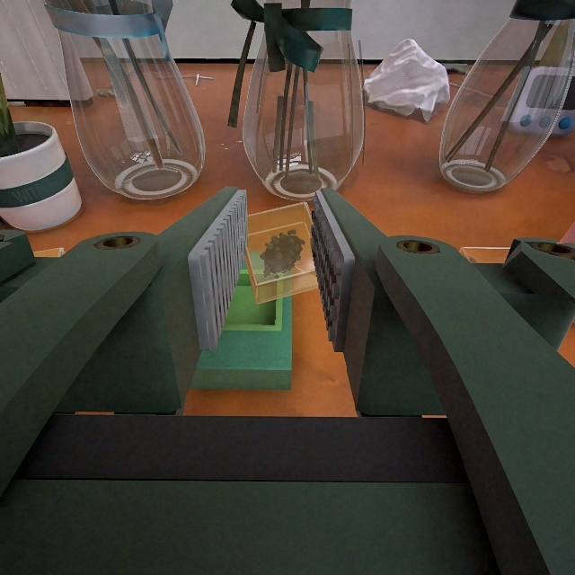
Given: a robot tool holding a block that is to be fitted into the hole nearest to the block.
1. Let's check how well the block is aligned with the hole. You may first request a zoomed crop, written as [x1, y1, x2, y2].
[170, 130, 450, 410]
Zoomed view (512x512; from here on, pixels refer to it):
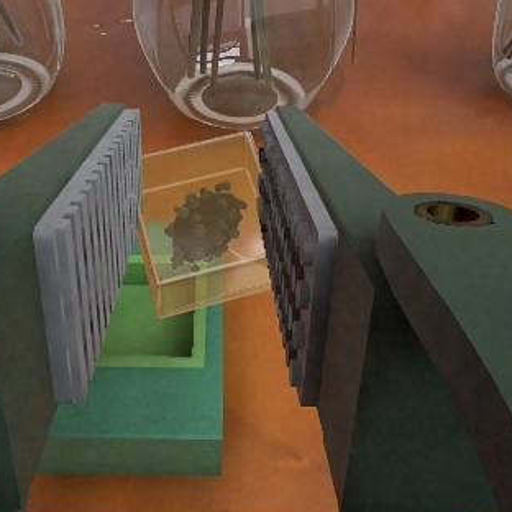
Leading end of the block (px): [205, 239]
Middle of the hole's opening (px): [138, 306]
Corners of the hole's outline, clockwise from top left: [90, 262], [196, 263], [192, 356], [70, 354]
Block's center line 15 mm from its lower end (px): [205, 204]
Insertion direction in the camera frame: [-0.01, 0.68, 0.74]
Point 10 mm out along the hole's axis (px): [134, 280]
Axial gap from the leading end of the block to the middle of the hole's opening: 28.3 mm
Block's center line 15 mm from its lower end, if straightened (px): [205, 185]
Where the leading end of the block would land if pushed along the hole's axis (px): [205, 319]
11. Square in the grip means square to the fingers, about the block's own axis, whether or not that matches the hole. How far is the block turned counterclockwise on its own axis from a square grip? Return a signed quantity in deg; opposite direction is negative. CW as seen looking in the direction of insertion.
16
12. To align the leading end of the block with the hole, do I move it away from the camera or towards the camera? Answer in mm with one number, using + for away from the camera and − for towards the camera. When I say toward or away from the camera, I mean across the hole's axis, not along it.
6.4
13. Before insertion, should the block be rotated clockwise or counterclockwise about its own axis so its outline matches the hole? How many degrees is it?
Clockwise, 17°
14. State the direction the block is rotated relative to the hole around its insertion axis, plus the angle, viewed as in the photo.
counterclockwise, 17°
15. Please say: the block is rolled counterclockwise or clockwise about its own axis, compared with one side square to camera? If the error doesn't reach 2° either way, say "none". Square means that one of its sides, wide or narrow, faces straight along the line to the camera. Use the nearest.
Counterclockwise
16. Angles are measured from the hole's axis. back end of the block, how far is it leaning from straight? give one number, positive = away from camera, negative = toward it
-20°
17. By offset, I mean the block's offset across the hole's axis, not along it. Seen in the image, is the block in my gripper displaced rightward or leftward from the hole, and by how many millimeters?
Rightward, 17.5 mm
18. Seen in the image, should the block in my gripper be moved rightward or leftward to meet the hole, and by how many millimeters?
Leftward, 17.5 mm
